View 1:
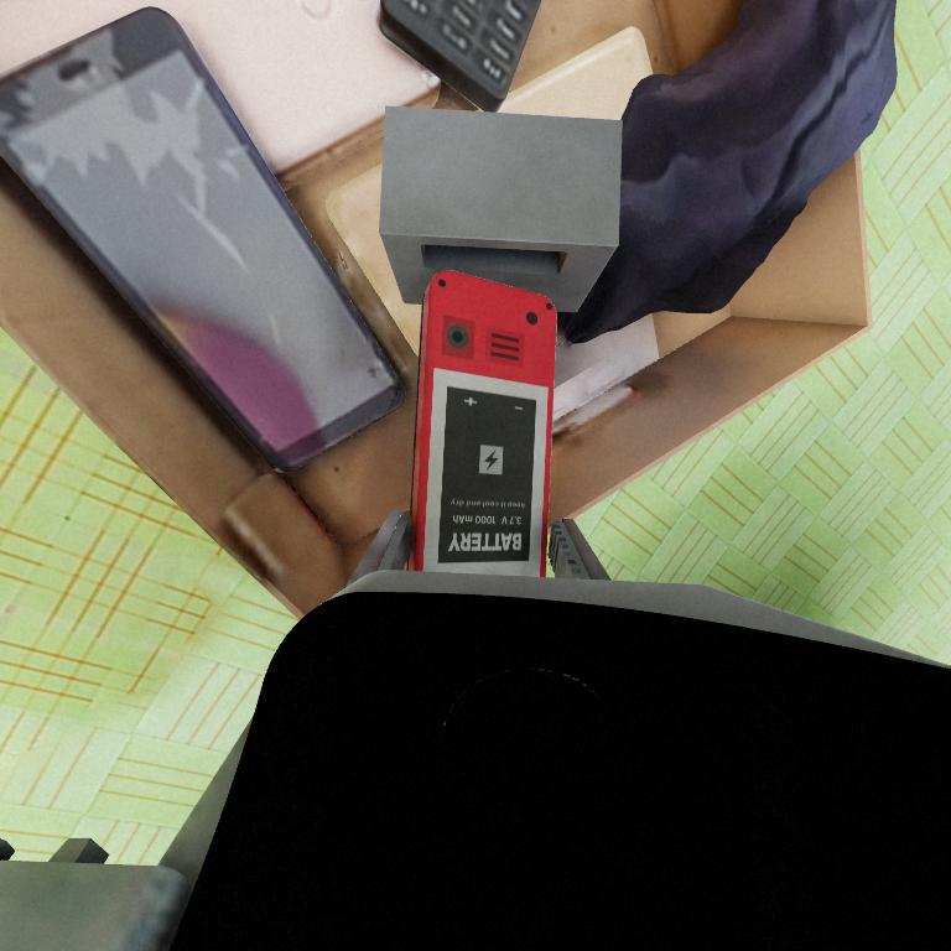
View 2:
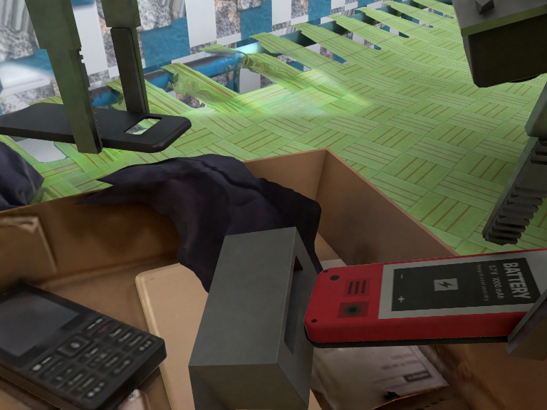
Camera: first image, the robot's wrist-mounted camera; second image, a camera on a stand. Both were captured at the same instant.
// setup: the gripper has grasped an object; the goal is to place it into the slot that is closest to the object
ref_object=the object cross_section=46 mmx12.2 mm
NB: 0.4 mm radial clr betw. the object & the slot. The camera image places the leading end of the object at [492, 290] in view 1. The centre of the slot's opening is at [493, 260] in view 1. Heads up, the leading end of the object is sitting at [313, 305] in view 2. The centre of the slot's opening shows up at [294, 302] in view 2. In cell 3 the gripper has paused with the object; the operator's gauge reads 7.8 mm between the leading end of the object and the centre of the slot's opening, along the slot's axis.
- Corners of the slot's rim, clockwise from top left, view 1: [420, 244], [568, 252], [558, 274], [424, 267]
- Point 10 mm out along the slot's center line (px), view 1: [492, 290]
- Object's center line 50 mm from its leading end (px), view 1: [485, 435]
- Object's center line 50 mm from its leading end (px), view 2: [426, 298]
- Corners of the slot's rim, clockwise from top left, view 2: [295, 253], [303, 269], [293, 356], [283, 341]
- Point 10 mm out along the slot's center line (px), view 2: [315, 300]
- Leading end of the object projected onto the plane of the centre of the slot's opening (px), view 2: [297, 306]
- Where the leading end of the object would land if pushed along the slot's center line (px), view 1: [493, 267]
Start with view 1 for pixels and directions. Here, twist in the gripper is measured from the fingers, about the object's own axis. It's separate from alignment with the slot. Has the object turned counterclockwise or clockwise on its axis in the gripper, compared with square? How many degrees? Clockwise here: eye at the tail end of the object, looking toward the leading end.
Clockwise, 21 degrees
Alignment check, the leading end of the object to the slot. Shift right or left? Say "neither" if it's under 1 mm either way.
neither
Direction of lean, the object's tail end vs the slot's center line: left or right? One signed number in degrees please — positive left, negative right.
1
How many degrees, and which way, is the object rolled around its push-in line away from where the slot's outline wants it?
21° clockwise.
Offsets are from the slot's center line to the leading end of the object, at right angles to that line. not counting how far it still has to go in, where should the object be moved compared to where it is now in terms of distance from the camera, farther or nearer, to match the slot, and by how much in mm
nearer, 4.2 mm
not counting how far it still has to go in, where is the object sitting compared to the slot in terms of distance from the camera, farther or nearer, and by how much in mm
farther, 4.2 mm
